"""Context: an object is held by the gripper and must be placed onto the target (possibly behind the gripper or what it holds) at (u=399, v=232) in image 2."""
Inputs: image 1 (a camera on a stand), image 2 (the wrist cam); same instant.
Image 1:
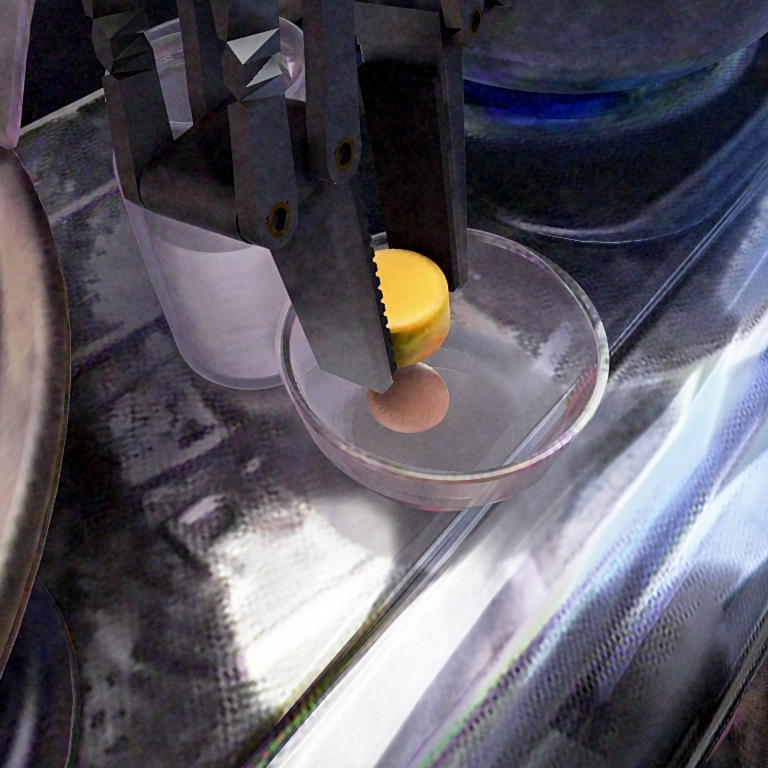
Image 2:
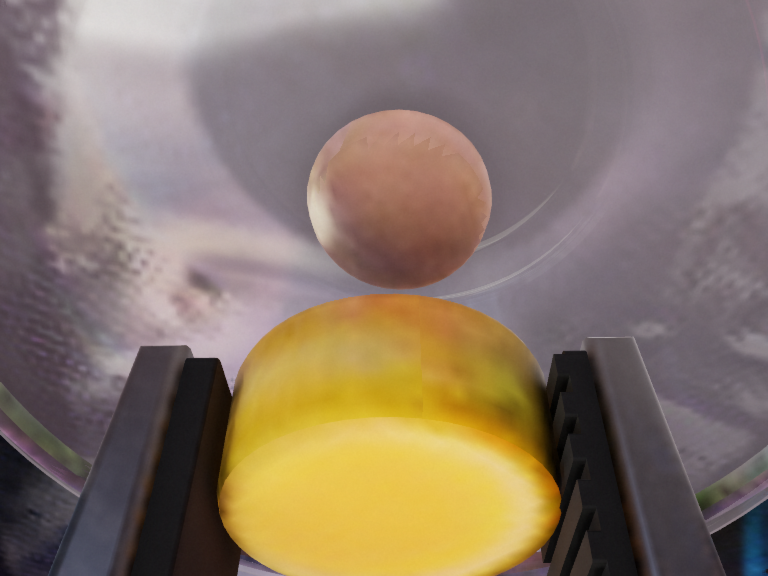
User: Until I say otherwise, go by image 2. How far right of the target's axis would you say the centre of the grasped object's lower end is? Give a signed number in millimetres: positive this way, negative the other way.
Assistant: -0.4

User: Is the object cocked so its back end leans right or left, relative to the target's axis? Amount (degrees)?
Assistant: Right, 0.4°

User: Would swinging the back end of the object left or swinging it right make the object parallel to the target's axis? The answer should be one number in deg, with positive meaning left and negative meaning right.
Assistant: 0.4

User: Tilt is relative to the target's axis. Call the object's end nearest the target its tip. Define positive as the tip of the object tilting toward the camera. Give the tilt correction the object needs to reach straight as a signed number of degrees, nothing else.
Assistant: -4.6

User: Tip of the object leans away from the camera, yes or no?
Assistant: No

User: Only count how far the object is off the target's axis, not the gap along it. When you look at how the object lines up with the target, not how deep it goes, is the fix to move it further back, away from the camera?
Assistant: No

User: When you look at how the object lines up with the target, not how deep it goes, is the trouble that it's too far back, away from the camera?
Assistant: Yes
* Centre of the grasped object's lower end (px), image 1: (393, 324)
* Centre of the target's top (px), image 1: (408, 383)
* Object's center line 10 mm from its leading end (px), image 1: (390, 299)
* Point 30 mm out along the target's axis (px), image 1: (410, 317)
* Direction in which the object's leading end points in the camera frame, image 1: [0.07, 0.62, 0.78]
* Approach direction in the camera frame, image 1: [0.00, 0.59, 0.81]
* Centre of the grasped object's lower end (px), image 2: (389, 398)
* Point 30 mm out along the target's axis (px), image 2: (392, 413)
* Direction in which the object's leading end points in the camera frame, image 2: [0.03, -0.68, 0.74]
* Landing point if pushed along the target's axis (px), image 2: (395, 269)
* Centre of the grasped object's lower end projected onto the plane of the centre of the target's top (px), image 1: (393, 374)

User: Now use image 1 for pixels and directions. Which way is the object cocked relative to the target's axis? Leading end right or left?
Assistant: Right

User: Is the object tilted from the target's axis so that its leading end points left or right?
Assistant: Right
